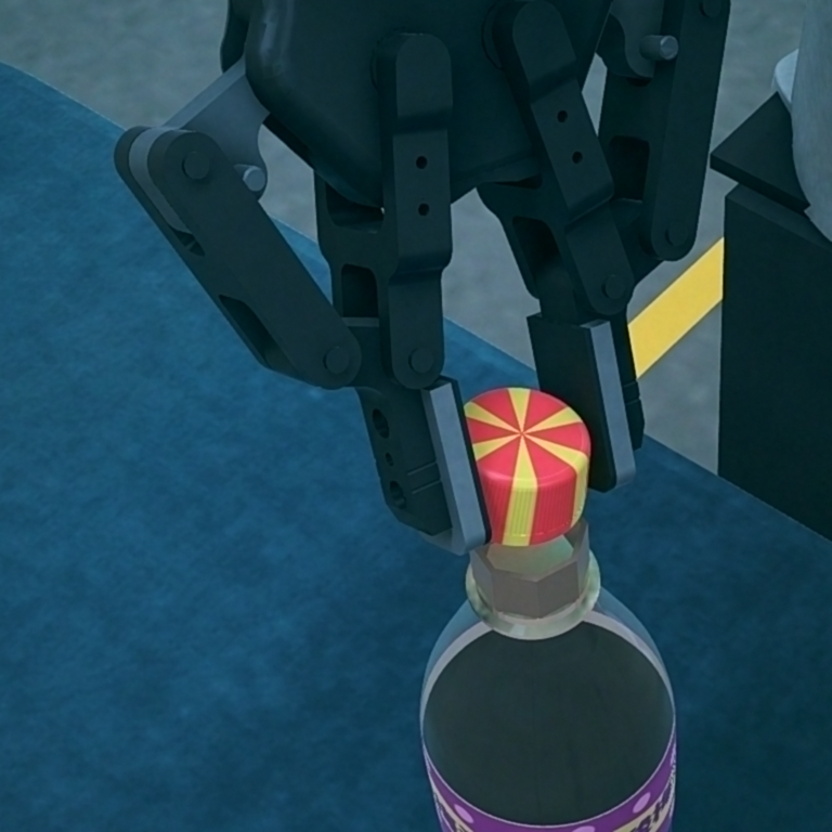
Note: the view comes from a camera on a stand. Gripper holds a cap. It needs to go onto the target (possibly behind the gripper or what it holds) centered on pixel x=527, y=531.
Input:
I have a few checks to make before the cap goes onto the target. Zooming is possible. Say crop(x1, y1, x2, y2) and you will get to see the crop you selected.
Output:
crop(380, 410, 660, 690)
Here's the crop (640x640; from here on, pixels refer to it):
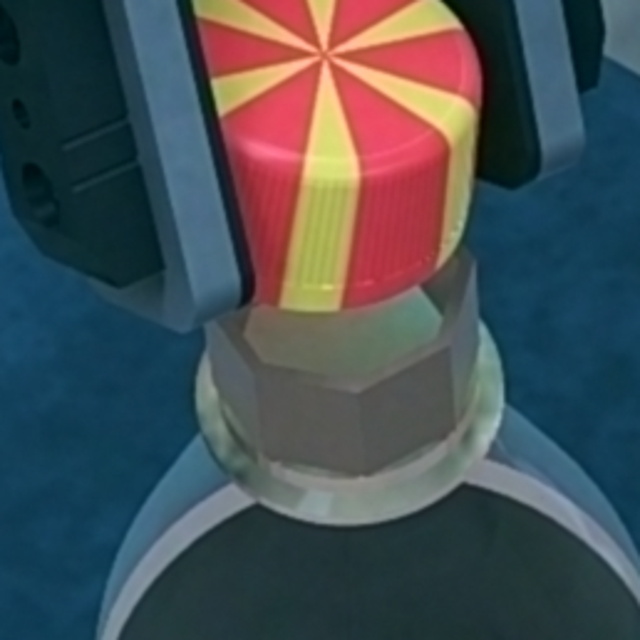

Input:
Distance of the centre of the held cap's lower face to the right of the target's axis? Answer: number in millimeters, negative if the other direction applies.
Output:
-2.5

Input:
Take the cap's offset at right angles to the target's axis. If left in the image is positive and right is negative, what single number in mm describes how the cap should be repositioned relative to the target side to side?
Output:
-2.5 mm

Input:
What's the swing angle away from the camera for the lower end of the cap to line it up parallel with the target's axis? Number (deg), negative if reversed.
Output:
5

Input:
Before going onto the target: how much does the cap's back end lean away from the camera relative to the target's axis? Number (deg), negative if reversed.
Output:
5

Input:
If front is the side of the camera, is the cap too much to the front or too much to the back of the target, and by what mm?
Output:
Too much to the back, 5.3 mm.

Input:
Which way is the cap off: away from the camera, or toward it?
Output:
away

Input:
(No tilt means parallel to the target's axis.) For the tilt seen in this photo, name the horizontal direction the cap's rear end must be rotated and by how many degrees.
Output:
Left, 11°

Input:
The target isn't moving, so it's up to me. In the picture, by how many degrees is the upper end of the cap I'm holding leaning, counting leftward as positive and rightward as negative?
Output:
-11°
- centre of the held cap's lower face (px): x=301, y=186
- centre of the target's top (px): x=337, y=279
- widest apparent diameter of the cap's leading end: 335 px
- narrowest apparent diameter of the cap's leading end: 244 px
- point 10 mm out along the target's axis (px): x=331, y=217
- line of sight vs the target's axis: 35 degrees
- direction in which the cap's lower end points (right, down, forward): [-0.09, 0.70, 0.71]
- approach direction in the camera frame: [0.10, 0.62, 0.78]
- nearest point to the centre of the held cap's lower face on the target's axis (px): x=332, y=228
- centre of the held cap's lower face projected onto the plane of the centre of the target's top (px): x=306, y=237
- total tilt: 12 degrees
